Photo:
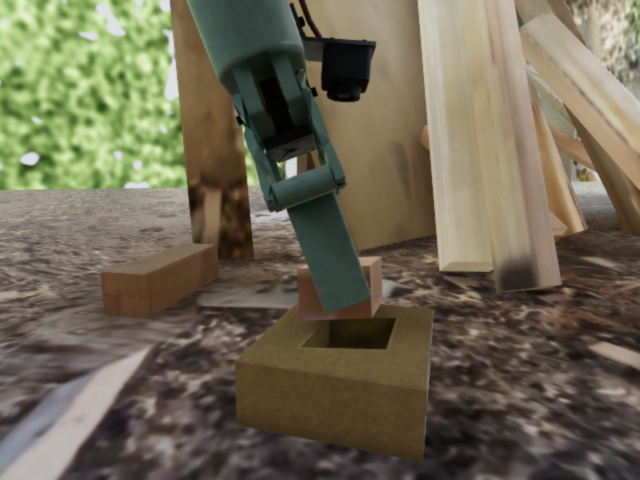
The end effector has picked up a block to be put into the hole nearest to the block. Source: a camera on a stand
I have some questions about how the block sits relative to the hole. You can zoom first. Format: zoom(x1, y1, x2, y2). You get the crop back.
zoom(250, 230, 460, 440)
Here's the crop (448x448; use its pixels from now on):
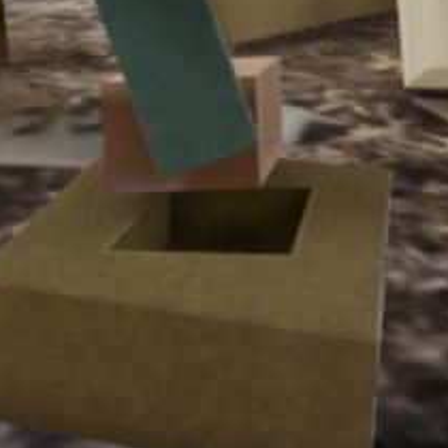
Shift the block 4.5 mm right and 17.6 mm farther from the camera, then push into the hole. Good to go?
No. That move goes the wrong way. Tilt the block's upper end 3.4° right and 5.9° closer to the camera, pivoting on its lower end. Move the block 4.5 mm right and 17.6 mm closer to the camera. Then push it straight in.
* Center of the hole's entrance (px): (218, 216)
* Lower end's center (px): (201, 170)
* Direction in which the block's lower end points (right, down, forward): [0.04, 1.00, 0.08]
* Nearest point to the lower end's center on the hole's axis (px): (219, 197)
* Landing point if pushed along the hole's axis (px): (200, 187)
